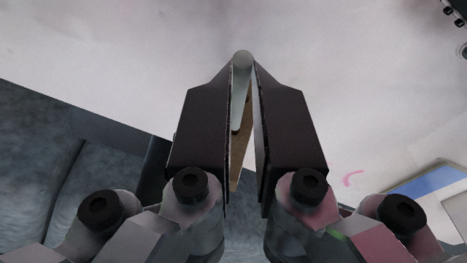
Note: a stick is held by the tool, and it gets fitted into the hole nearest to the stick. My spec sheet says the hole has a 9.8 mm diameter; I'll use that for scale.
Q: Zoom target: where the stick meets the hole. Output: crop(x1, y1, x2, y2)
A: crop(190, 70, 290, 170)
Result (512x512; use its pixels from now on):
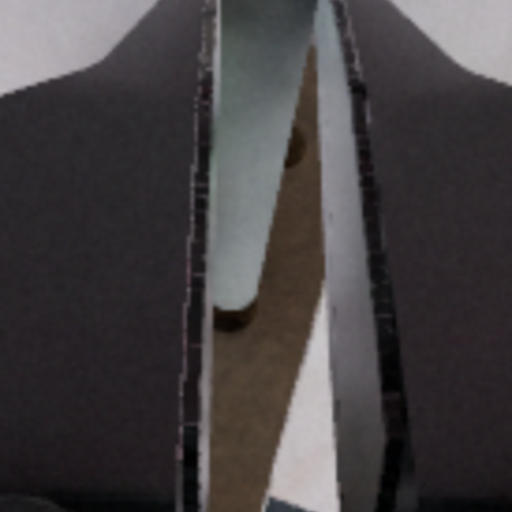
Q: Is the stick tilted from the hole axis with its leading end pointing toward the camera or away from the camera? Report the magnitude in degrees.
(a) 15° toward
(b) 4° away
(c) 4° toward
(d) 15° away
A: d
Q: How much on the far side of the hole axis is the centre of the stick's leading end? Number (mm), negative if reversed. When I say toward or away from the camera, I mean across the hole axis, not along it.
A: -0.1
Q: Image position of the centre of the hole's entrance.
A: [227, 304]
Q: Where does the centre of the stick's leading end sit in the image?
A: [231, 286]
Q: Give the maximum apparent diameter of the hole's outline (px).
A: 62 px
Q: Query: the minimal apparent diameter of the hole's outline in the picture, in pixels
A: 55 px
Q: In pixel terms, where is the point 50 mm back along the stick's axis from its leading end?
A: [244, 182]
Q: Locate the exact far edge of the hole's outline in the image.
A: [230, 277]
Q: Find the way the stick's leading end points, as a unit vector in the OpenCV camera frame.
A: [-0.02, 0.21, 0.98]
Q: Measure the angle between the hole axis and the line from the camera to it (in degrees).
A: 28°
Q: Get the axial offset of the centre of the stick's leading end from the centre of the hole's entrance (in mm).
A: 6.3 mm
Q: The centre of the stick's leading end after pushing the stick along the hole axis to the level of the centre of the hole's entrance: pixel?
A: [229, 305]
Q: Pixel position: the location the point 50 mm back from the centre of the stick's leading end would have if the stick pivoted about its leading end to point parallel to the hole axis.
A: [250, 79]
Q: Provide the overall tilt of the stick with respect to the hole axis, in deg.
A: 15°
